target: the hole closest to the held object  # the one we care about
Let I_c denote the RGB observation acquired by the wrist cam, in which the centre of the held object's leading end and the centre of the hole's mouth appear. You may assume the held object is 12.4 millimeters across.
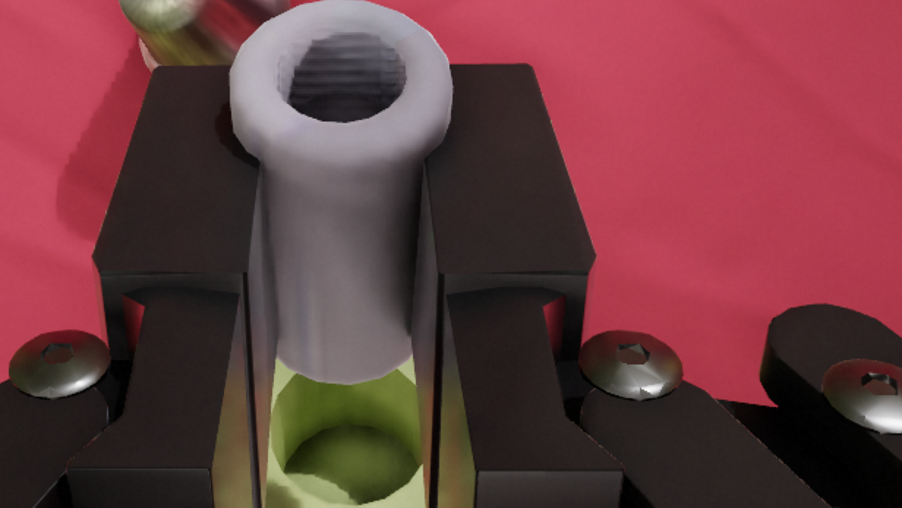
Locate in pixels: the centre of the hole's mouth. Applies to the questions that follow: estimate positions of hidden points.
[349, 426]

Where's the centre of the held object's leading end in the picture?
[342, 309]

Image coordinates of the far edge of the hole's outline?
[347, 354]

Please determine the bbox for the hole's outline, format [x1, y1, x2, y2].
[269, 354, 430, 505]

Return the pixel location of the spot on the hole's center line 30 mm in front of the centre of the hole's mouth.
[342, 222]

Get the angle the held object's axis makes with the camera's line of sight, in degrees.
31°

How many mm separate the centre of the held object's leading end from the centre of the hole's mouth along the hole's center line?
22 mm

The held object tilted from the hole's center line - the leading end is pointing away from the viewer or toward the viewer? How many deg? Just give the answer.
Toward, 1°

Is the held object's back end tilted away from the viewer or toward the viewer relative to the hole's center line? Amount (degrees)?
Away, 1°

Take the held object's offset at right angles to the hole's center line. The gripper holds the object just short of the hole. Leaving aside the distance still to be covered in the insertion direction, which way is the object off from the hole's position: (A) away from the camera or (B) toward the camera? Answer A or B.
B

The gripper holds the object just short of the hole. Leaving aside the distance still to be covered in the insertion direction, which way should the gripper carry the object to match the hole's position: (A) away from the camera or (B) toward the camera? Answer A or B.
A

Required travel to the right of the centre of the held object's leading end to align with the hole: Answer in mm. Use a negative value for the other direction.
0
